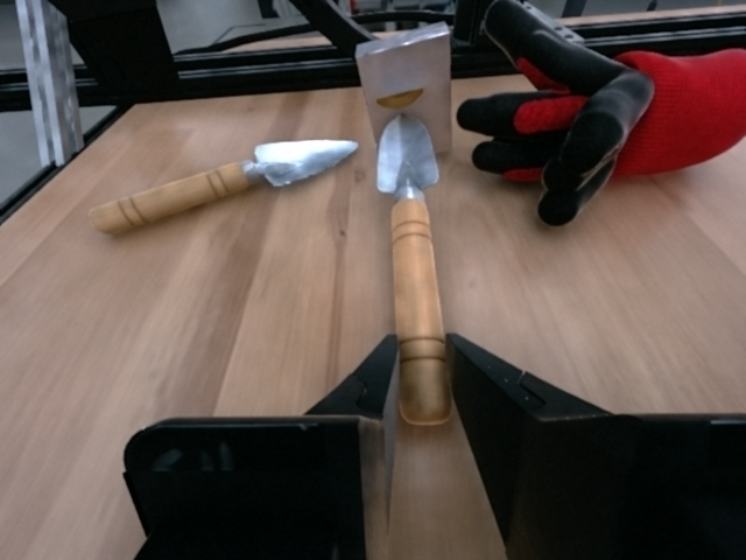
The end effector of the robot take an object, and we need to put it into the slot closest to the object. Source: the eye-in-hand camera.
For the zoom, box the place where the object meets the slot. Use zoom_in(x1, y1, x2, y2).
zoom_in(340, 80, 480, 220)
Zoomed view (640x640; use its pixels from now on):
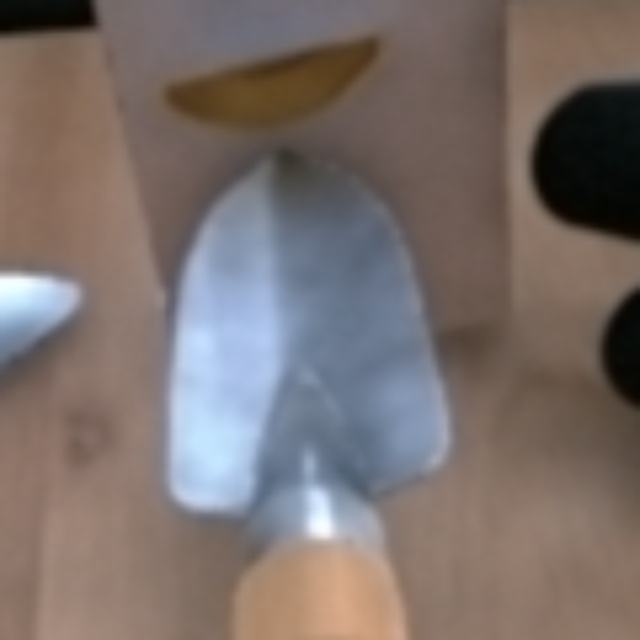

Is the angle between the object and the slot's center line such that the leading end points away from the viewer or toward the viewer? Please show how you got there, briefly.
If it were straight, the object would be seen about 23° from end-on
It's seen about 31° from end-on
Its rear end leans 31 - 23 = 8° away from the viewer, so its leading end points toward the viewer
Final answer: Toward

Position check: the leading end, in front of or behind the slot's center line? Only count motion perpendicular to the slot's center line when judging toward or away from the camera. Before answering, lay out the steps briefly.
Leading end at [280, 149], slot at [274, 94]
Gap along the axis ≈ 1.4 mm
Pushed straight in, it lands at [279, 144]
Its miss has a component of 50.2 px away from the viewer
Scale that way ≈ 7.84 px/mm
Offset = 50.2 / 7.84 = 6.4 mm
Final answer: Behind

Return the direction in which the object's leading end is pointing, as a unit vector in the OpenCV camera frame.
[0.00, -0.86, 0.52]

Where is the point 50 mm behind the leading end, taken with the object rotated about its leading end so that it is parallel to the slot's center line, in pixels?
[303, 346]
